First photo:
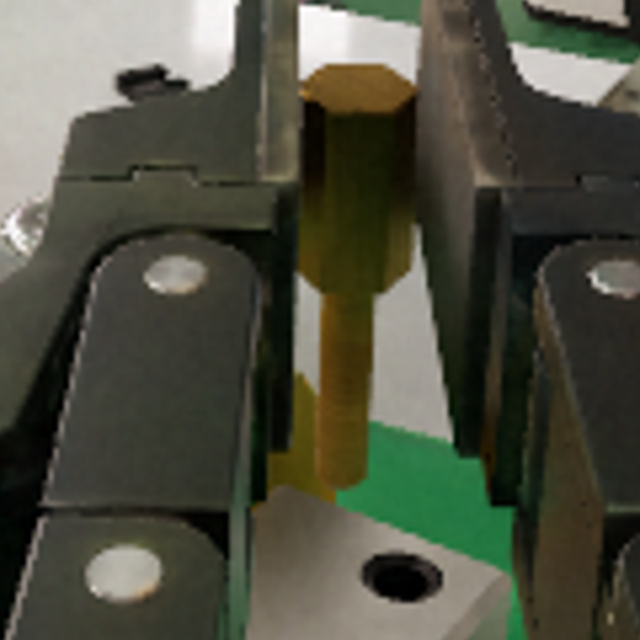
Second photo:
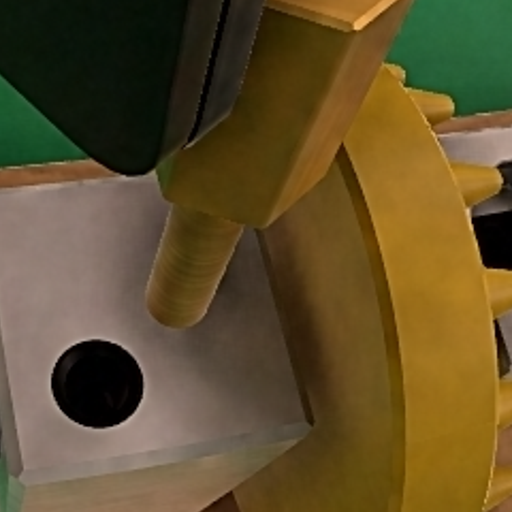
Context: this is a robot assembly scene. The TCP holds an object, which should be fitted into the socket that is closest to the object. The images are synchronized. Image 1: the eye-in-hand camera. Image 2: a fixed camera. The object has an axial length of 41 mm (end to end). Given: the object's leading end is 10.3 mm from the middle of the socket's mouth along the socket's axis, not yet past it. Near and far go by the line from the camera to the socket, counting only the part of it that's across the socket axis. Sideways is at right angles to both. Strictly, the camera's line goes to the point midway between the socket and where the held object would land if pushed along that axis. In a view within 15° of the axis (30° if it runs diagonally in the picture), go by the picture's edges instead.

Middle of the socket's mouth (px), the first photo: [401, 576]
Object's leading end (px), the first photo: [340, 478]
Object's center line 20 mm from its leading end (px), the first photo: [348, 296]
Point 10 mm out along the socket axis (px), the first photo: [408, 486]
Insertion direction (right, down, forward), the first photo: [-0.05, 0.94, 0.33]
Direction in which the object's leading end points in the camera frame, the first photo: [-0.02, 0.92, 0.38]
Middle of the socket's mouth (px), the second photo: [97, 383]
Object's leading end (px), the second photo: [175, 302]
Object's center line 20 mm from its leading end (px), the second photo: [223, 173]
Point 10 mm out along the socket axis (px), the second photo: [110, 350]
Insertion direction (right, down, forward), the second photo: [-0.17, 0.56, 0.81]
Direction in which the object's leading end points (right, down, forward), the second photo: [-0.15, 0.61, 0.78]
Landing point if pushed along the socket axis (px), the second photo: [155, 341]
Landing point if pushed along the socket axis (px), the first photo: [334, 570]
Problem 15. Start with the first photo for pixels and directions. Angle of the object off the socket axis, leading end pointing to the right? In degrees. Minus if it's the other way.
+1
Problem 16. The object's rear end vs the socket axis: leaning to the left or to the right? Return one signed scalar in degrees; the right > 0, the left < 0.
-1
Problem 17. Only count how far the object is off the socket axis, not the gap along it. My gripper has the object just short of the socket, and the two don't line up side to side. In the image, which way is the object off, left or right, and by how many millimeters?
Left, 6.5 mm
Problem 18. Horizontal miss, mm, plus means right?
-6.5 mm
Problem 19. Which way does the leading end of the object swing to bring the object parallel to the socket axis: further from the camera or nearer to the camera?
Nearer
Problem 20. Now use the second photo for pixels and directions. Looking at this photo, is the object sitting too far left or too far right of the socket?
It's sitting too far right.
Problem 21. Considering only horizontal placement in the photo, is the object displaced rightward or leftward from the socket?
It's displaced rightward.
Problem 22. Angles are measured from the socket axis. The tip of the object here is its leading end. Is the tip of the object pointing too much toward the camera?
Yes
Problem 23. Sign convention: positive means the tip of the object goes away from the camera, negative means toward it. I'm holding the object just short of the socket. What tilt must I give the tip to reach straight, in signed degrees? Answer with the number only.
3
